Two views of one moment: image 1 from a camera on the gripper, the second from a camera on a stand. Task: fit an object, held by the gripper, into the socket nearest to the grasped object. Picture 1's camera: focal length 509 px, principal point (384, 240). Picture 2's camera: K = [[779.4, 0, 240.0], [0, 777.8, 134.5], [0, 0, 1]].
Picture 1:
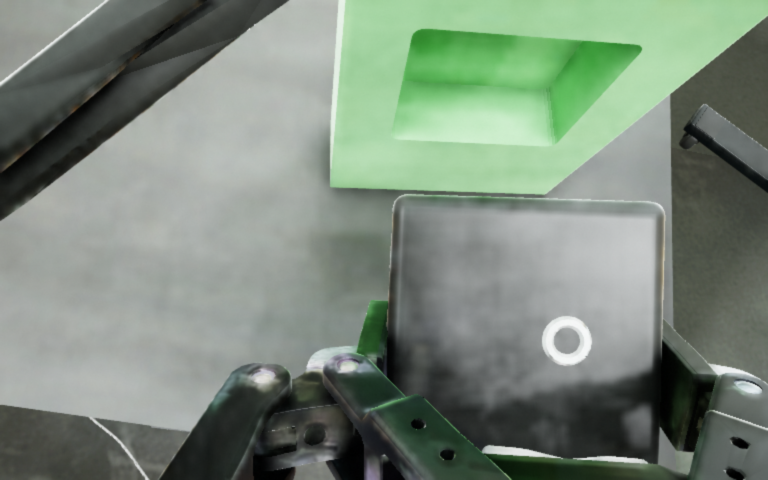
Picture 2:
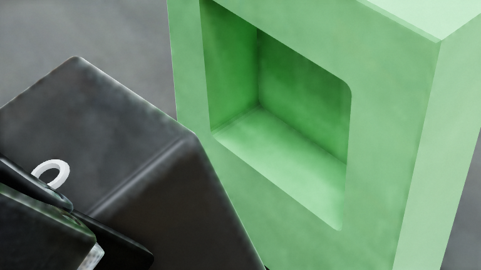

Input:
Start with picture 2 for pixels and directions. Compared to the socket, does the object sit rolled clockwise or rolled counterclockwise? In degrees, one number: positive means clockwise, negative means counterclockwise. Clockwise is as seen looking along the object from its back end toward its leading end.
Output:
-11

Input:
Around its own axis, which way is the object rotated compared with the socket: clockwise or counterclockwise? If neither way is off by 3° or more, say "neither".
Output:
Counterclockwise

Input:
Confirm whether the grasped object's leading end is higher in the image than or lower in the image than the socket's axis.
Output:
Higher

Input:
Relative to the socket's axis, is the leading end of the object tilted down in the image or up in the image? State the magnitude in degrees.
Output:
Up, 6°

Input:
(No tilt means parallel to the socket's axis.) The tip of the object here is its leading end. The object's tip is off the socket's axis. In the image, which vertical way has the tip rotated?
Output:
Up

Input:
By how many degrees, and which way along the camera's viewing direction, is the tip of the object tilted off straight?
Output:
11° toward the camera

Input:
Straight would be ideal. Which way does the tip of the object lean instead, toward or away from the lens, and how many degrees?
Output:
Toward the lens, 11°

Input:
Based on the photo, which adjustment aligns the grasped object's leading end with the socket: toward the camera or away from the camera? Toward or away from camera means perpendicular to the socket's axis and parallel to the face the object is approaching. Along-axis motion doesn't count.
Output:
Away

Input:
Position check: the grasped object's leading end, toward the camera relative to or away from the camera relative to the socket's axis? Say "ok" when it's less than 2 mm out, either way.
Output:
Toward
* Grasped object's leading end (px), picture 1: (510, 210)
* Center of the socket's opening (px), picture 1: (498, 99)
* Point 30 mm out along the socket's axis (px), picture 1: (504, 174)
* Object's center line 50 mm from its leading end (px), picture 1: (506, 359)
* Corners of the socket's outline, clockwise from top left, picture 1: (415, 27), (655, 46), (552, 146), (383, 138)
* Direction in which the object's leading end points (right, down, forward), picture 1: [0.04, -1.00, 0.05]
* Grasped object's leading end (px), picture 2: (173, 163)
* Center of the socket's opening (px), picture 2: (271, 114)
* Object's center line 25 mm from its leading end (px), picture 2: (117, 209)
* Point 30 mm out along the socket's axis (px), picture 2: (211, 154)
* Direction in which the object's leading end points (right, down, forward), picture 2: [0.73, -0.61, 0.31]
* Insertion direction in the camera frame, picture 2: [0.73, -0.48, 0.49]
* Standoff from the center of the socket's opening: 46 mm
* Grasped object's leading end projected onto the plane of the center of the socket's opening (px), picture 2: (268, 101)
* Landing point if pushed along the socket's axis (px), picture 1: (500, 90)

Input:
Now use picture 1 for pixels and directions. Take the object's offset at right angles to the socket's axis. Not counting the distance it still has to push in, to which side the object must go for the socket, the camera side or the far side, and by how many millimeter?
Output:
To the far side, 6 mm.

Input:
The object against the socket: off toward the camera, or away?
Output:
toward the camera

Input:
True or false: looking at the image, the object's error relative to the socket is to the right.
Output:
True
